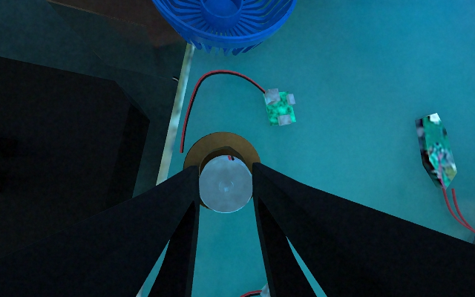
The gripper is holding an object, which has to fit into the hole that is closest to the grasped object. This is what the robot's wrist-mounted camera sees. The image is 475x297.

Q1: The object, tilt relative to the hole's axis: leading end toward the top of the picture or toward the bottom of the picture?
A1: up
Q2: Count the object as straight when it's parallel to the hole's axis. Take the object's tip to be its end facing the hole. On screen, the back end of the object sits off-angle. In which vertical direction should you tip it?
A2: Up
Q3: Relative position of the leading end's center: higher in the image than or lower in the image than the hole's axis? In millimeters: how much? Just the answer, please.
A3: lower, 4 mm
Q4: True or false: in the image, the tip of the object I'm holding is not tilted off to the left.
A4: True
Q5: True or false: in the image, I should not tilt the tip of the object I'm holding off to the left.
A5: False
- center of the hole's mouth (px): (223, 170)
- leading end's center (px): (225, 179)
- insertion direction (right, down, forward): [-0.15, 0.12, 0.98]
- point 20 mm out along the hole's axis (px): (227, 170)
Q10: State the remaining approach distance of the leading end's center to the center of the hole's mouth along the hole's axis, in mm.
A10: Unclear when looking along the axis: roughly 0 to 11 mm. A side view would help.
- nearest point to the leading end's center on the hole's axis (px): (224, 170)
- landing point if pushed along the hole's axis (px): (225, 179)
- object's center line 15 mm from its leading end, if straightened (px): (229, 181)
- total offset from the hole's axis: 4 mm
